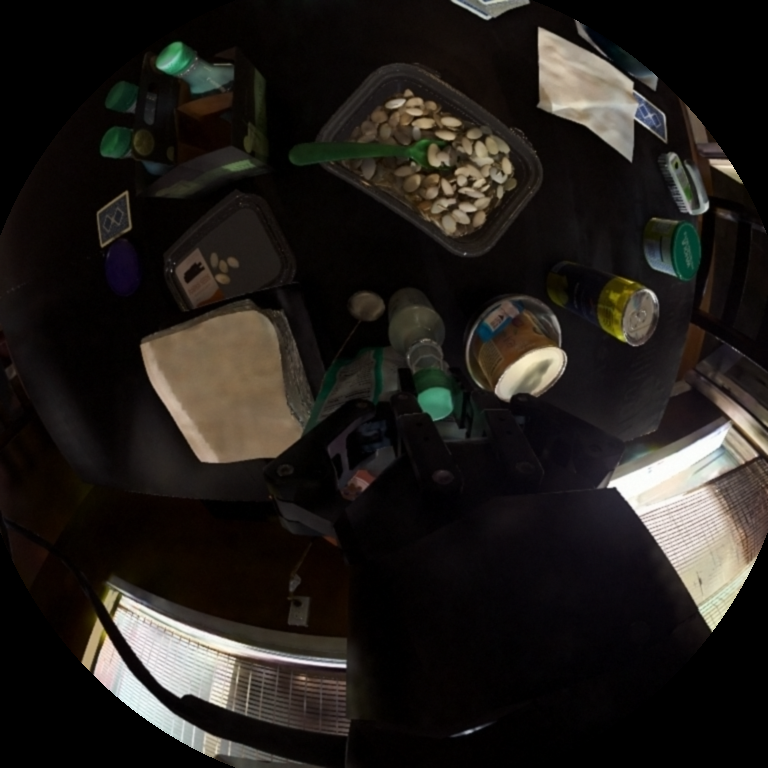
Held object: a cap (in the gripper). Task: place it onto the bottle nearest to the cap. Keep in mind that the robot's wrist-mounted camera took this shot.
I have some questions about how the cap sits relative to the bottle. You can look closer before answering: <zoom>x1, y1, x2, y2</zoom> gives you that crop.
<zoom>390, 330, 490, 430</zoom>
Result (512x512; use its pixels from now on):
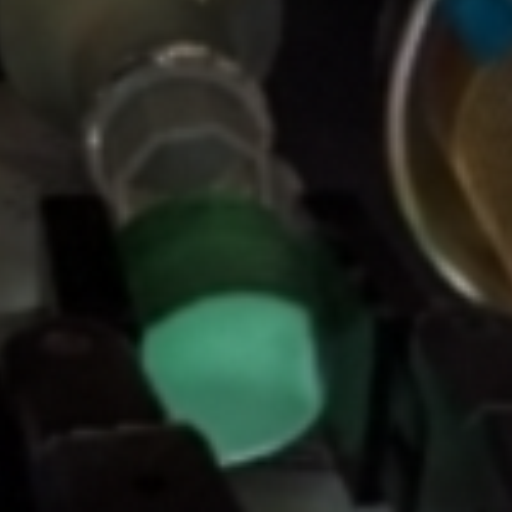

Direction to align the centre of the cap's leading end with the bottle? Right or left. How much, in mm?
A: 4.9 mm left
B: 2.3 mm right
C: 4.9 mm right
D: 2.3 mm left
B

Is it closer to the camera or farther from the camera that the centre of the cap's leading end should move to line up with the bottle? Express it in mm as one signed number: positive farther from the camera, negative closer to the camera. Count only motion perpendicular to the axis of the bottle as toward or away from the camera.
-2.8

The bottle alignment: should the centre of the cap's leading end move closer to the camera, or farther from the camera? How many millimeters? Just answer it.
closer, 2.8 mm
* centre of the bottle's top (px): (194, 198)
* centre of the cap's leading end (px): (199, 281)
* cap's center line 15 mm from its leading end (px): (220, 359)
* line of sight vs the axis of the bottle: 28 degrees
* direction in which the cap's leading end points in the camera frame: [-0.03, -0.56, 0.83]
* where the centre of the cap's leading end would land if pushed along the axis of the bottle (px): (182, 222)
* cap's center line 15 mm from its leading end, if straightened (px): (217, 350)
